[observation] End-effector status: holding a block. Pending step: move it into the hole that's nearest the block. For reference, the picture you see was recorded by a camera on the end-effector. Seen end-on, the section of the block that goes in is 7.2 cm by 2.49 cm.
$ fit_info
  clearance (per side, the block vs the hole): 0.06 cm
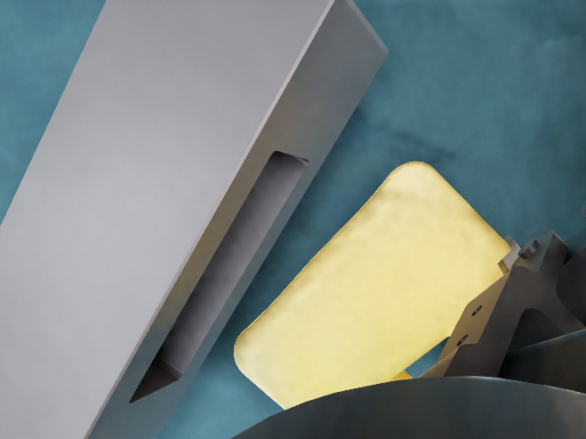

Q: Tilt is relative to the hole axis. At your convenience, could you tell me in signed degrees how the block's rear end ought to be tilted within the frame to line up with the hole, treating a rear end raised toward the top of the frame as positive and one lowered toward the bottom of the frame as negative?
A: +7°
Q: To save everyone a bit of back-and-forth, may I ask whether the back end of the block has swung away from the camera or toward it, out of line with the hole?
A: Away
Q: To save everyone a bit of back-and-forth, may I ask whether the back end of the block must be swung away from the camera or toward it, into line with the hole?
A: Toward
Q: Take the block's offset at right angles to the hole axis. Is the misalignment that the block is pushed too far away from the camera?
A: Yes
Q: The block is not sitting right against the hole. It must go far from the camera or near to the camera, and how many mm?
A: Near to the camera, by 6.5 mm.
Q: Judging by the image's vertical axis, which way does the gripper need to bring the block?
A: Down
